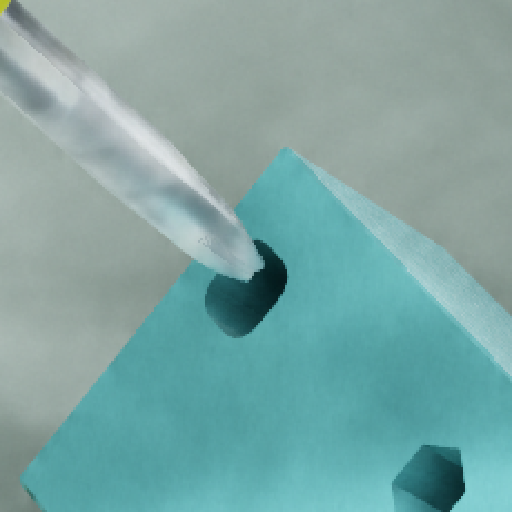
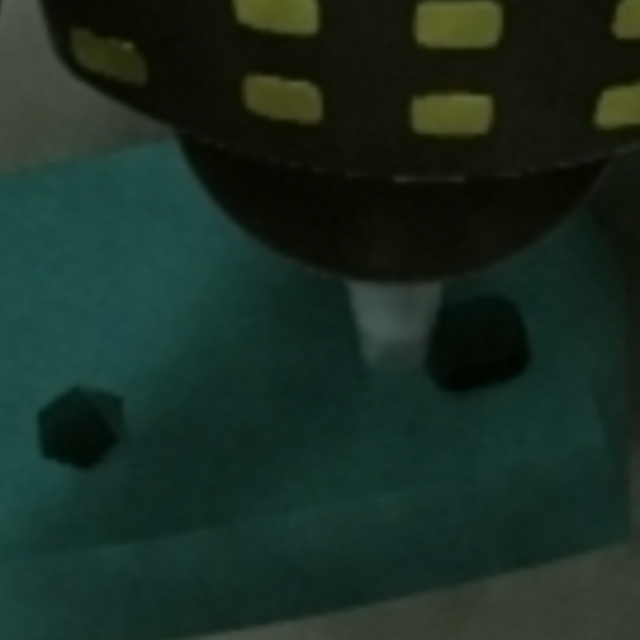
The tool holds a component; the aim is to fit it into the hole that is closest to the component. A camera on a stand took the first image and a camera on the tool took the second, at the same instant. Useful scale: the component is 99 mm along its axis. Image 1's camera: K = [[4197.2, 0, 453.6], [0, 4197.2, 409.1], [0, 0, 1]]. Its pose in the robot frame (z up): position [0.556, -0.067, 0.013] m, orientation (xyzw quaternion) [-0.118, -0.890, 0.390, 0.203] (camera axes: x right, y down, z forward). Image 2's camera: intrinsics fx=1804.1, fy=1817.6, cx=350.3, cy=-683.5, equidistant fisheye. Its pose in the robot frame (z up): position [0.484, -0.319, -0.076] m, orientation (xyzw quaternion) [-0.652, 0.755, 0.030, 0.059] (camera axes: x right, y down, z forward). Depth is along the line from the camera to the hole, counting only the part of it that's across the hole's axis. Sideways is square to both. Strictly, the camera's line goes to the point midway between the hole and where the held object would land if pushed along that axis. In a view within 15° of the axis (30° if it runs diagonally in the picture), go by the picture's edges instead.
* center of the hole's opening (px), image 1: (246, 288)
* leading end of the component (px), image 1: (251, 267)
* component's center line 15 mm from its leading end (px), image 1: (134, 160)
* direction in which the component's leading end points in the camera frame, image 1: [0.58, 0.54, 0.61]
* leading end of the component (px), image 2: (393, 358)
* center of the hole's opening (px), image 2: (474, 343)
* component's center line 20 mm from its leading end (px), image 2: (394, 245)
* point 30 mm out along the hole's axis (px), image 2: (404, 130)
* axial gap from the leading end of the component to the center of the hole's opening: 6.1 mm
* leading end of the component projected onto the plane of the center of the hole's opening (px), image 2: (408, 393)
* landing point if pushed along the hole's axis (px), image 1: (299, 296)
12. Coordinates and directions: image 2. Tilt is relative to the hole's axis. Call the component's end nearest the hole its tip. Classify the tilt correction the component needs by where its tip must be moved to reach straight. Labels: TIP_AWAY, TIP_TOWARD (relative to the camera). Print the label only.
TIP_TOWARD
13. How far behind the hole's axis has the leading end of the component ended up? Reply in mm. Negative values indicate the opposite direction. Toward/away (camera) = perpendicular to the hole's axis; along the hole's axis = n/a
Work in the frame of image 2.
-2.2
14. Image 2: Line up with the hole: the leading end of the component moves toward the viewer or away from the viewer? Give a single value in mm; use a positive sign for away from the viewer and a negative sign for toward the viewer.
2.2
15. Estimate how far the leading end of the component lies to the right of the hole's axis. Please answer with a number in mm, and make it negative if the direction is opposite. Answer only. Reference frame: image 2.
-5.8
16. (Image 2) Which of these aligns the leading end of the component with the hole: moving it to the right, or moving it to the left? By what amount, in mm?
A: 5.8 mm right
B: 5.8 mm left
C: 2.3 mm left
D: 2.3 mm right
A
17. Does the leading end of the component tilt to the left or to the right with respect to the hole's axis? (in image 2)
left
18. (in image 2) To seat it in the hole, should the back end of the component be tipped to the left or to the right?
left
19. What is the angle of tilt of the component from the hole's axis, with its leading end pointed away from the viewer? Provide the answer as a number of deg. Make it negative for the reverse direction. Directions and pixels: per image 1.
-8
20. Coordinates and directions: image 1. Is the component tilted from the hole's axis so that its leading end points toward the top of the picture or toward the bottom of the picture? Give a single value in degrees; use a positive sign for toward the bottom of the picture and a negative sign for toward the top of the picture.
9
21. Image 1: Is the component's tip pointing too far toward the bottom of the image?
Yes
